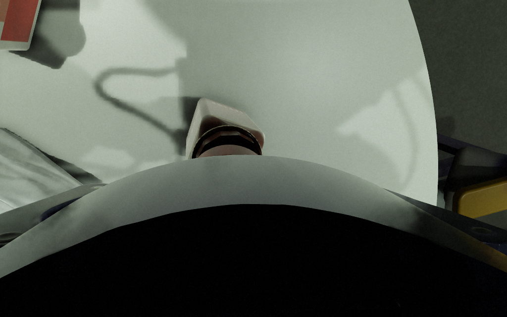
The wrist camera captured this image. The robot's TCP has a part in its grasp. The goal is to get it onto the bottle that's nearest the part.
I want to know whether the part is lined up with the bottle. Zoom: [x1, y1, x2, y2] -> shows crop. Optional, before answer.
[150, 110, 300, 260]
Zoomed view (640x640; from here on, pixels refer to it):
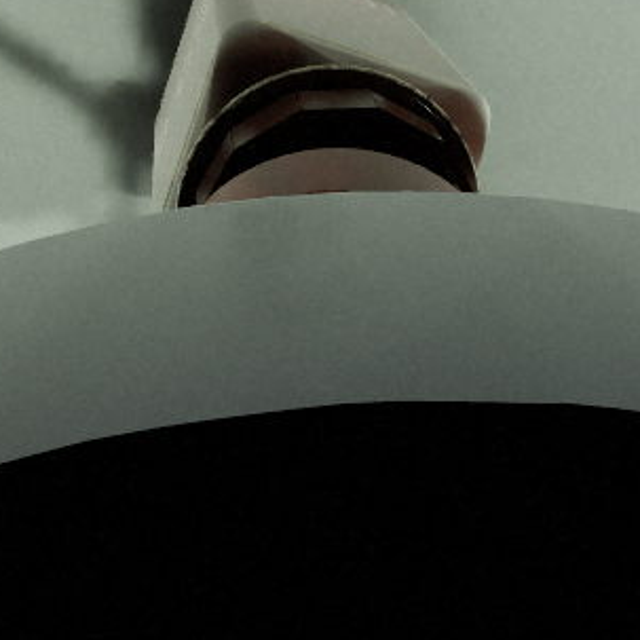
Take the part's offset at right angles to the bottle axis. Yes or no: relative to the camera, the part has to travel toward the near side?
Yes
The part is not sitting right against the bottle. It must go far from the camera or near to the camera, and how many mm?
Near to the camera, by 4.4 mm.
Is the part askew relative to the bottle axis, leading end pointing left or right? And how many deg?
right, 7 degrees
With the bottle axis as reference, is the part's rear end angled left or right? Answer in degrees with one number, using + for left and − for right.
7
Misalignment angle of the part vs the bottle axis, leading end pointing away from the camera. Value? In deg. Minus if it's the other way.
-1
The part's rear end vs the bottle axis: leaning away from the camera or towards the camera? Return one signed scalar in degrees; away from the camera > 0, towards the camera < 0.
1
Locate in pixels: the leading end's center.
[338, 314]
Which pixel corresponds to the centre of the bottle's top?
[341, 246]
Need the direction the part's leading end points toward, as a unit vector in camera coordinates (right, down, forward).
[-0.07, -0.37, 0.93]
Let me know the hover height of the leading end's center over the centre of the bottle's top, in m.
0.0103 m
